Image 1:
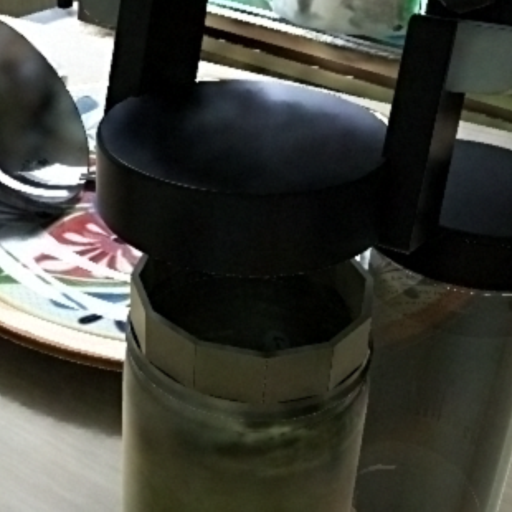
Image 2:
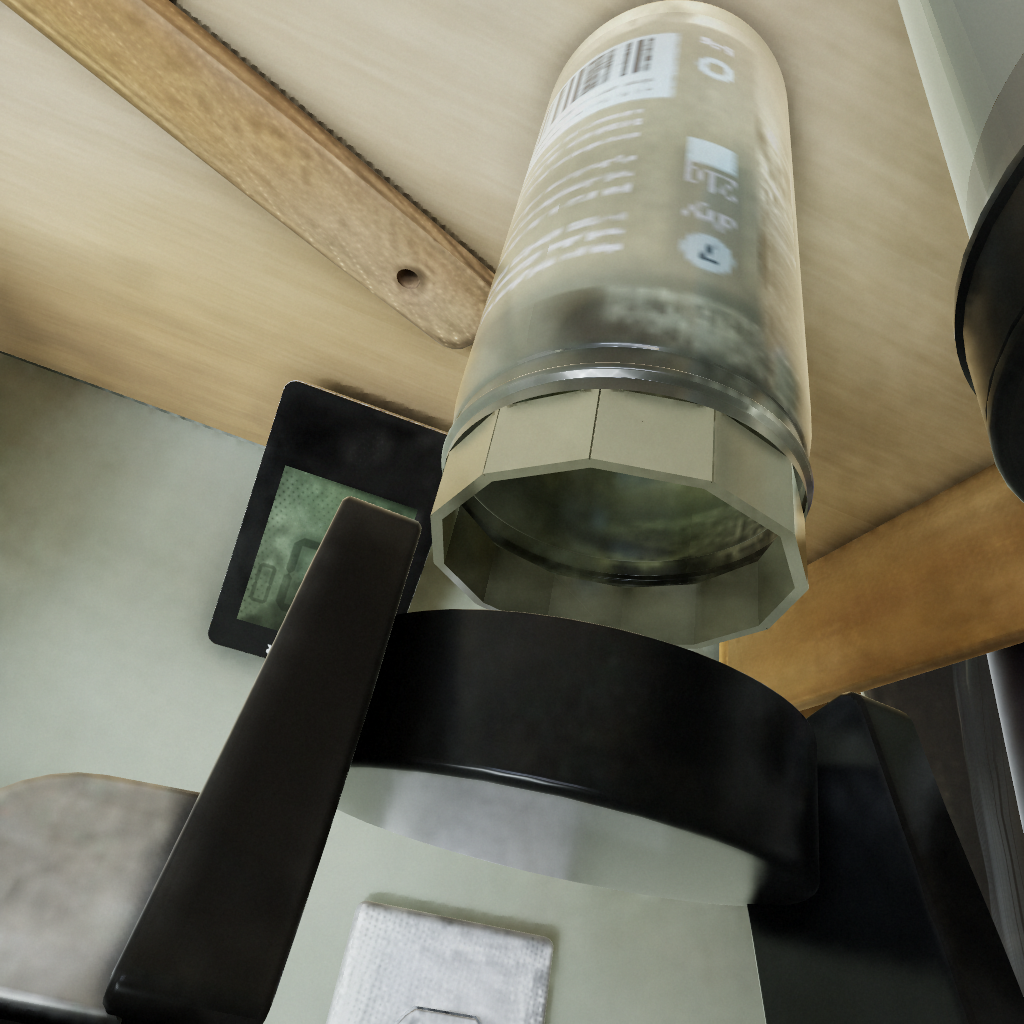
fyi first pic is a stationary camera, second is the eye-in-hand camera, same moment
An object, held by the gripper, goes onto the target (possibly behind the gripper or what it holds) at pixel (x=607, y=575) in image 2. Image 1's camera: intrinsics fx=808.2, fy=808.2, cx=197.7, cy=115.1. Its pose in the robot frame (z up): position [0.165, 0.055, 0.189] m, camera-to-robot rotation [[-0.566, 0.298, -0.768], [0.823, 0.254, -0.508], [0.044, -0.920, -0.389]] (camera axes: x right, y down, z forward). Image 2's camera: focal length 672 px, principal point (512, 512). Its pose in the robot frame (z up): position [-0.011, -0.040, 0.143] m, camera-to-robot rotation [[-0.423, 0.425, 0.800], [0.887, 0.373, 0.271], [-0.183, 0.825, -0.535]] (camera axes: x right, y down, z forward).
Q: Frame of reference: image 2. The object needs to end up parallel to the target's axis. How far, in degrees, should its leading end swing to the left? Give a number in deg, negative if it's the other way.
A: +1

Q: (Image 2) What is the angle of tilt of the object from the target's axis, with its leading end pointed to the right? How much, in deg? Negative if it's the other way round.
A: +1

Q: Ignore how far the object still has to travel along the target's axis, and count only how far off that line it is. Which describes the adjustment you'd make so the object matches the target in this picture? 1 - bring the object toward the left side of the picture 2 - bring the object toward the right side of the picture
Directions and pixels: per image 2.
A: 2

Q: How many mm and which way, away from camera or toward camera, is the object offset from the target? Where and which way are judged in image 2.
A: 2 mm away from the camera.

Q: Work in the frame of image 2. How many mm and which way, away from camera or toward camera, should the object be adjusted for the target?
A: 2 mm toward the camera.

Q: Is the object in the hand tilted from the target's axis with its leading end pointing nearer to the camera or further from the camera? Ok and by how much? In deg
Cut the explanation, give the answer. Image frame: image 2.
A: 1 deg further

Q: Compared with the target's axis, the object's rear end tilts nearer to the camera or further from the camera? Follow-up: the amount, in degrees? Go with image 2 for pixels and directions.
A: 1 deg nearer
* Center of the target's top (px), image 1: (253, 277)
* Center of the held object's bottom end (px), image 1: (242, 196)
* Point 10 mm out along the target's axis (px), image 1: (257, 230)
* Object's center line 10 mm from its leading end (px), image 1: (245, 144)
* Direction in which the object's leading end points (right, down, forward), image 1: [-0.02, 0.93, 0.37]
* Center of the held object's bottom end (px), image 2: (562, 716)
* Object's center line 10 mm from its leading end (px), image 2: (546, 812)
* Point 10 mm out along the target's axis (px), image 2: (598, 652)
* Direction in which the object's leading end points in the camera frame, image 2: [0.21, -0.81, 0.55]
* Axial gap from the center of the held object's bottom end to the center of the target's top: 17 mm
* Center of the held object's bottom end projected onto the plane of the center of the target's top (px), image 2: (582, 577)
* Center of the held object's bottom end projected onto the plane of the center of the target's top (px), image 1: (236, 280)

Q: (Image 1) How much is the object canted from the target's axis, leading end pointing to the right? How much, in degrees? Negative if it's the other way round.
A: +1
